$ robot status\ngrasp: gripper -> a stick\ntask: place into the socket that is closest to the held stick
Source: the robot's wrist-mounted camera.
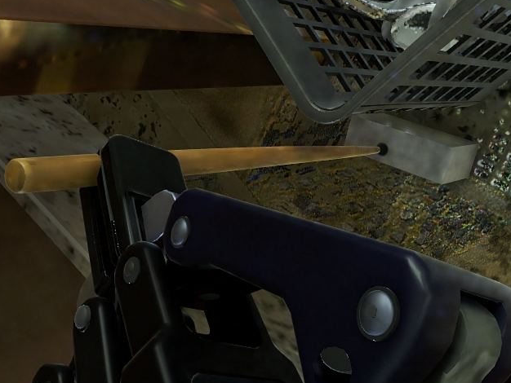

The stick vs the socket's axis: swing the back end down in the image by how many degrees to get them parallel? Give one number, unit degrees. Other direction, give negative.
+1
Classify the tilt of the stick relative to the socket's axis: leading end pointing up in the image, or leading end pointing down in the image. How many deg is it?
Down, 1°
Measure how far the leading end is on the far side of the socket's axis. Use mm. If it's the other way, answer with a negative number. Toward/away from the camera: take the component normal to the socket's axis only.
+2.1
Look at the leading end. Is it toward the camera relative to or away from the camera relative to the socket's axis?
Away
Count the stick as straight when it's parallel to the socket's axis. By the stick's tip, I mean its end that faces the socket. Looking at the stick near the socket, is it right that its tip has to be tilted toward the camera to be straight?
Yes
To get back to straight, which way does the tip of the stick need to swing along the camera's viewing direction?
Toward the camera
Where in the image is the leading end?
(377, 149)
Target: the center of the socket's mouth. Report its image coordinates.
(382, 149)
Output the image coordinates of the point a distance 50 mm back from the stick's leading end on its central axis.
(338, 152)
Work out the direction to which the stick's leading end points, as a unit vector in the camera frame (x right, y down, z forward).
[0.53, -0.04, 0.84]
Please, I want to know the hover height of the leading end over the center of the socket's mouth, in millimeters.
1.2 mm
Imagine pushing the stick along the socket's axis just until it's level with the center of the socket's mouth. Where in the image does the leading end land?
(378, 149)
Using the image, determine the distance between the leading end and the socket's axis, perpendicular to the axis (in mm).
2.1 mm
